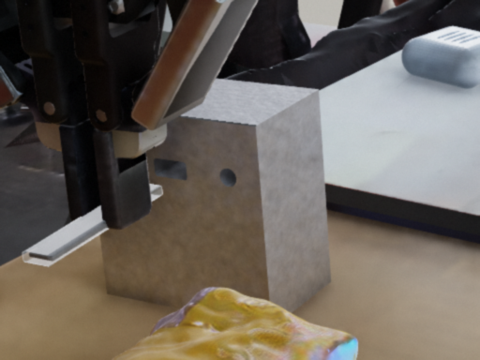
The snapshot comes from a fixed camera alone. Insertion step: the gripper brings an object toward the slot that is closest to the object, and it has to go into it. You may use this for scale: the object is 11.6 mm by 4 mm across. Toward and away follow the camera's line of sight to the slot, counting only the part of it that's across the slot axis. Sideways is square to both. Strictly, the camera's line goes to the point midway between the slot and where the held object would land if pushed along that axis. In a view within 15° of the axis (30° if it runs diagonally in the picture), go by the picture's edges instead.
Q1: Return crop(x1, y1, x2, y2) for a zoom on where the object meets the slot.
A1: crop(60, 130, 220, 290)
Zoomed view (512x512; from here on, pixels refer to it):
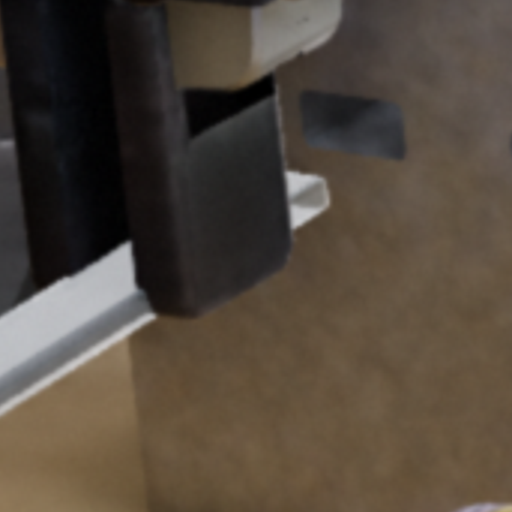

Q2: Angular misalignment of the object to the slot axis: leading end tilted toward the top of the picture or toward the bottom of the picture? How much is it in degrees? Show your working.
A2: Leading end at (289,185)
50 mm back along its center line: (28,348)
If it were straight, that would be at (23,341)
The difference has a component of 8.6 px toward the bottom of the picture
At about 9.22 px/mm, that's 8.6 / 9.22 = 0.9 mm
Its tail end leans asin(0.9 / 50) = 1° that way, so its leading end points toward the top of the picture
Answer: up, 1°

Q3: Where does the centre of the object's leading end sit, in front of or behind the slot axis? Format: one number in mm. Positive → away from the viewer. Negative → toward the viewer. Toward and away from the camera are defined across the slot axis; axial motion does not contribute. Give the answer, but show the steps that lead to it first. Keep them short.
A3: Leading end at (289,185), slot at (352,125)
Gap along the axis ≈ 11.0 mm
Pushed straight in, it lands at (342,154)
Its miss has a component of 23.2 px away from the viewer
Scale that way ≈ 6.38 px/mm
Offset = 23.2 / 6.38 = 3.6 mm
Answer: 3.6

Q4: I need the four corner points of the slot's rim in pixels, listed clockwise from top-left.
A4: (298,88), (401,103), (407,161), (304,146)

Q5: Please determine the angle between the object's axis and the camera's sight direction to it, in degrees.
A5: 42°
